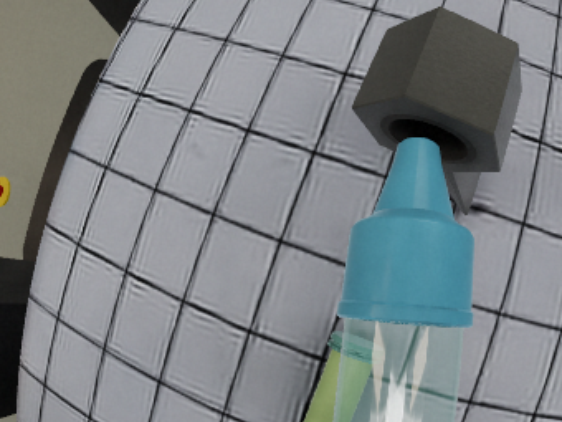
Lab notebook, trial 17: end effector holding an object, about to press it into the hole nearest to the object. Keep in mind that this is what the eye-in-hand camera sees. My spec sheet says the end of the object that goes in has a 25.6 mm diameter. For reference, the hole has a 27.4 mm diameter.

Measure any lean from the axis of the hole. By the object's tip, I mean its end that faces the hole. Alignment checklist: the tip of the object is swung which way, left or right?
left

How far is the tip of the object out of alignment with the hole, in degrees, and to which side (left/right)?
15 degrees, left

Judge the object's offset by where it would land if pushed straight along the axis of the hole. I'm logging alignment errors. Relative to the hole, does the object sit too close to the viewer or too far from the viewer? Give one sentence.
It sits too close to the viewer.

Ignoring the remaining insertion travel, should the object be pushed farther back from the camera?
Yes.

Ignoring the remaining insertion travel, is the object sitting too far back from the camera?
No.

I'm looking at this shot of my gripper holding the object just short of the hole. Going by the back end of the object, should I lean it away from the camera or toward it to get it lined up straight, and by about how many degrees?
Away from the camera, 7°

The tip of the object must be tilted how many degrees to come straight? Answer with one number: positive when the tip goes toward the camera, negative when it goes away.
+7°

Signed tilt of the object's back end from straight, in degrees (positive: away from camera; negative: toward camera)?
-7°
